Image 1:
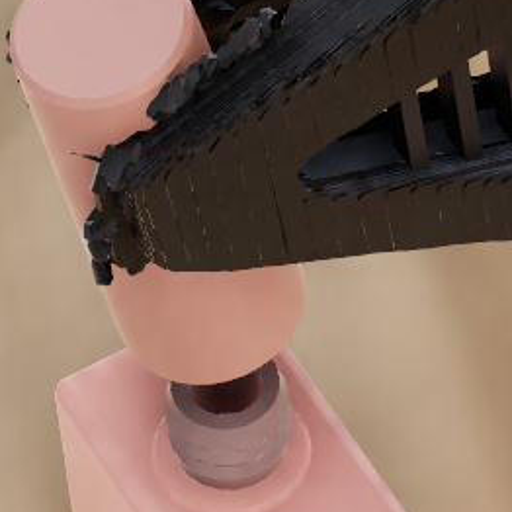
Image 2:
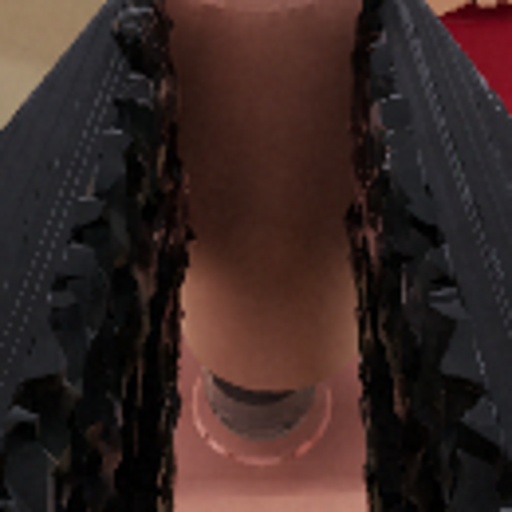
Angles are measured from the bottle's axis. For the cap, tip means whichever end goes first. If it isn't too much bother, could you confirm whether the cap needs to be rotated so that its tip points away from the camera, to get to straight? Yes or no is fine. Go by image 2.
Yes
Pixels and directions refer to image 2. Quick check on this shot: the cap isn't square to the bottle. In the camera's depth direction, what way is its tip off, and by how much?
Toward the camera, 9.8°
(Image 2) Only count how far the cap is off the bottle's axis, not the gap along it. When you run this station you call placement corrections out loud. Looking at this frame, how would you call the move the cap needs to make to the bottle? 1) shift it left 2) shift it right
1
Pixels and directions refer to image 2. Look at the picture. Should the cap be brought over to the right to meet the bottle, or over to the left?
left
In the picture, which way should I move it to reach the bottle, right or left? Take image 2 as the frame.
left
